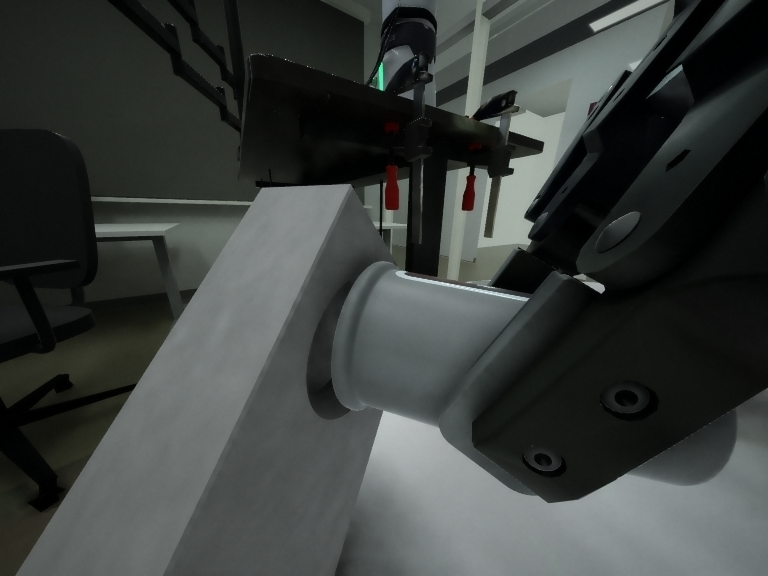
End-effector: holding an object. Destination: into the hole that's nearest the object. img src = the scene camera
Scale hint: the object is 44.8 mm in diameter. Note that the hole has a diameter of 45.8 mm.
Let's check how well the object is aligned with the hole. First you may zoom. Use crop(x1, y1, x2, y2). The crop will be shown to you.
crop(220, 180, 550, 510)
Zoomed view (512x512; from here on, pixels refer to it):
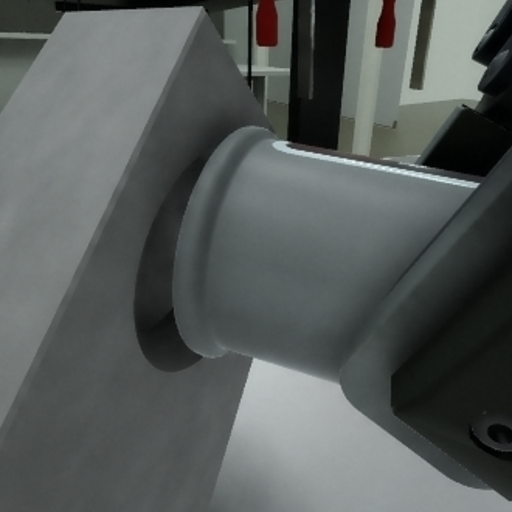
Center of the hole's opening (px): [215, 254]
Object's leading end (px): [234, 234]
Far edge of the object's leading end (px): [266, 246]
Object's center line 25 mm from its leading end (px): [358, 266]
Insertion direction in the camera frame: [-0.89, -0.16, 0.43]
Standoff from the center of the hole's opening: 3 mm
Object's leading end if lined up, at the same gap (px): [229, 258]
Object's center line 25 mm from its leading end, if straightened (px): [357, 268]
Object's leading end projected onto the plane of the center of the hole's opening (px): [220, 230]
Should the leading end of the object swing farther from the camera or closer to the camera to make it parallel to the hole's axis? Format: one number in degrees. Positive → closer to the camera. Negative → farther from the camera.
-3
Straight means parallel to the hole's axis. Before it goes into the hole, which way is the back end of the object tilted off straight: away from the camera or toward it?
The back end is tilted 3° away from the camera.
